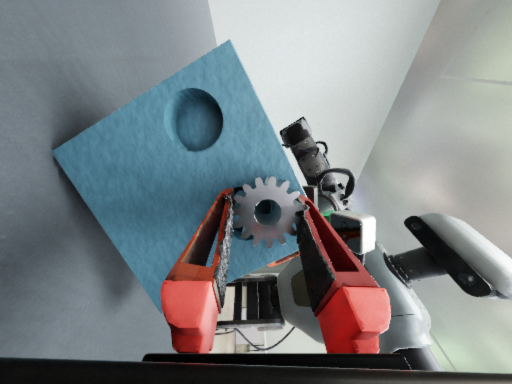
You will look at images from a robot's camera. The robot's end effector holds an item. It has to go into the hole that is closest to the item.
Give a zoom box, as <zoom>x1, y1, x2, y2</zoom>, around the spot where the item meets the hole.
<zoom>170, 120, 340, 290</zoom>
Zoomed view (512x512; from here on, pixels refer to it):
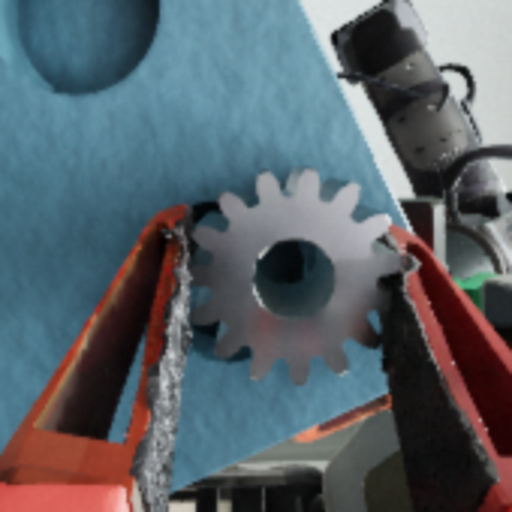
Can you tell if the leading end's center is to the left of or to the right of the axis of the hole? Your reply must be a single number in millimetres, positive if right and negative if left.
+15
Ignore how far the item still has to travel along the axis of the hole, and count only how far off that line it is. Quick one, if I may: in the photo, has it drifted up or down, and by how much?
Up, 9 mm
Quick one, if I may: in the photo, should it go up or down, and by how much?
Down, 9 mm
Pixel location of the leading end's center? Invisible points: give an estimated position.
[285, 253]
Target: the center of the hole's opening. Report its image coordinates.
[224, 283]
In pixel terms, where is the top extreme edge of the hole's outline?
[223, 199]
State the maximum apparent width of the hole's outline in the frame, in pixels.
167
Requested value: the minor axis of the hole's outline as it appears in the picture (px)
161
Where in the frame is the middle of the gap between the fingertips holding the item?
[284, 235]
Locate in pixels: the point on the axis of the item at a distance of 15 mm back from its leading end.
[289, 267]
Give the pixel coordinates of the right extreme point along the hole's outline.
[308, 284]
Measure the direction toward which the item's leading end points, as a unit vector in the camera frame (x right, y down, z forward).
[-0.01, -0.11, 0.99]
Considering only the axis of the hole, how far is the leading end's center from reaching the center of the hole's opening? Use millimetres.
Can't tell exactly at this size: roughly 0 to 10 mm. A closer look would help.
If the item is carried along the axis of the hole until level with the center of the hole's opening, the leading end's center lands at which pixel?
[284, 250]
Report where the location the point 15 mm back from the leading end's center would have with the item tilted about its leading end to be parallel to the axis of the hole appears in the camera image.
[287, 269]
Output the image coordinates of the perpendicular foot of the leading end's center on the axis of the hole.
[222, 287]
